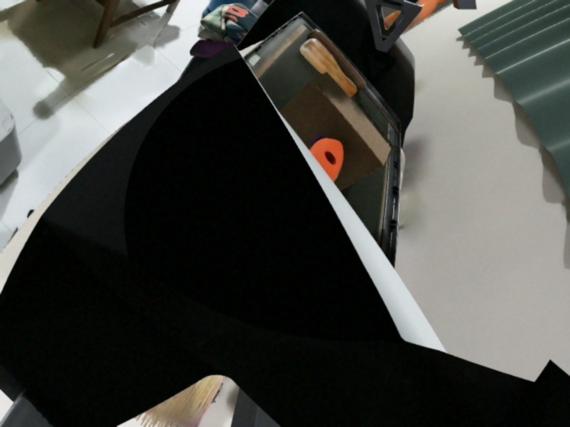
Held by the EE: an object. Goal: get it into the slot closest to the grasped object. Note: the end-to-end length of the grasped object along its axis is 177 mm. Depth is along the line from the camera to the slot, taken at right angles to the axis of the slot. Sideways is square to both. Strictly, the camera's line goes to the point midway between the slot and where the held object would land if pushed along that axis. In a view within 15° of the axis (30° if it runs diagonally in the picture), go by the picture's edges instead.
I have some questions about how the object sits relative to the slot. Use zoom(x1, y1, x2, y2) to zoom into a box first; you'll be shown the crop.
zoom(280, 110, 390, 220)
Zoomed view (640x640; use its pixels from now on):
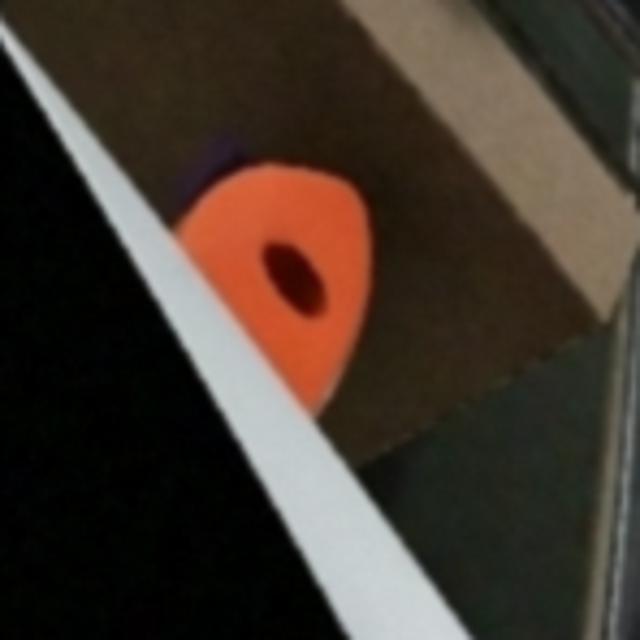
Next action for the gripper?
Shift the object 3.1 mm left and 15.3 mm to the far side. Then push it straight in.
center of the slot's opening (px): (268, 248)
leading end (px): (337, 208)
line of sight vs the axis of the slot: 34°
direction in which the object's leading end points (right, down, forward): [0.49, -0.58, 0.65]
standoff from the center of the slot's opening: 7.7 mm
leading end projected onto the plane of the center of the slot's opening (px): (358, 182)
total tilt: 1°
